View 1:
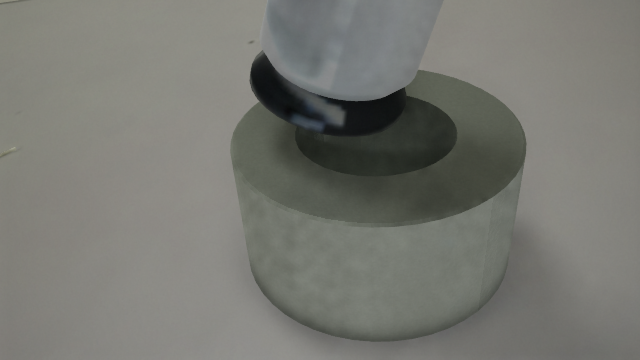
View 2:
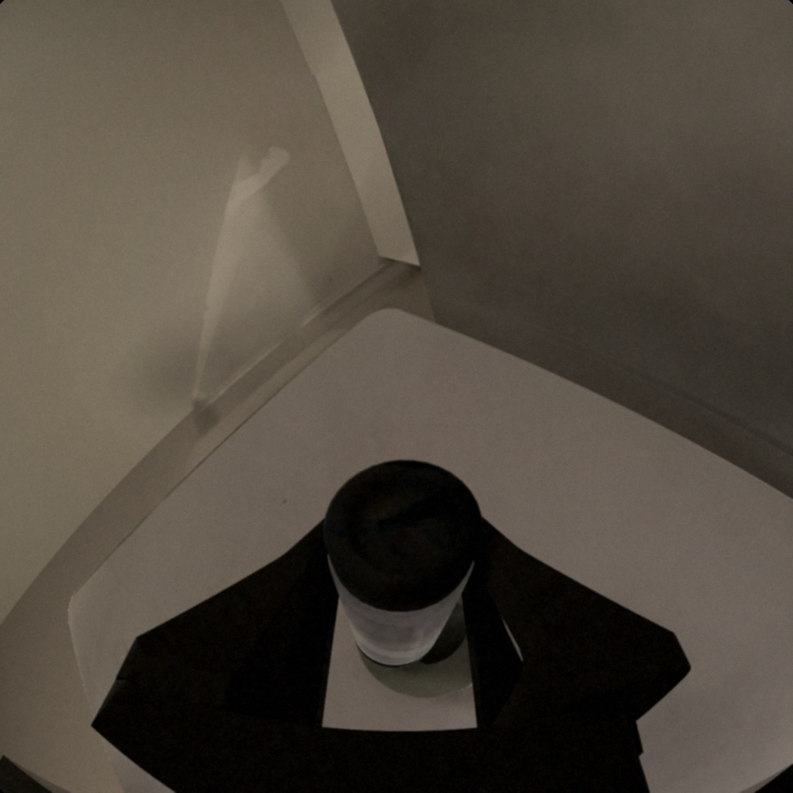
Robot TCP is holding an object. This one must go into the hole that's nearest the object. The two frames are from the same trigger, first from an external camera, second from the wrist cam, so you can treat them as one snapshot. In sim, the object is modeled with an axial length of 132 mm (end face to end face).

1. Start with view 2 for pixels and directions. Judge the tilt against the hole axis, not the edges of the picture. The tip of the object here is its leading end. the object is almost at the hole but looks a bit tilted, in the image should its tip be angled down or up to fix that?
its tip should be angled up.

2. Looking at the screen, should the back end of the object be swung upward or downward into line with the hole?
downward

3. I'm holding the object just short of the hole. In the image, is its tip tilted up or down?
Down

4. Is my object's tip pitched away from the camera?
Yes.

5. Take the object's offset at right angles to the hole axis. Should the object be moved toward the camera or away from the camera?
toward the camera

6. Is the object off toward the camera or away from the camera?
away from the camera

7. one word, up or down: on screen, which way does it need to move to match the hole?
up

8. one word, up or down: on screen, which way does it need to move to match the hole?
up

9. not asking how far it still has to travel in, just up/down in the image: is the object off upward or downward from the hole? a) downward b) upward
a
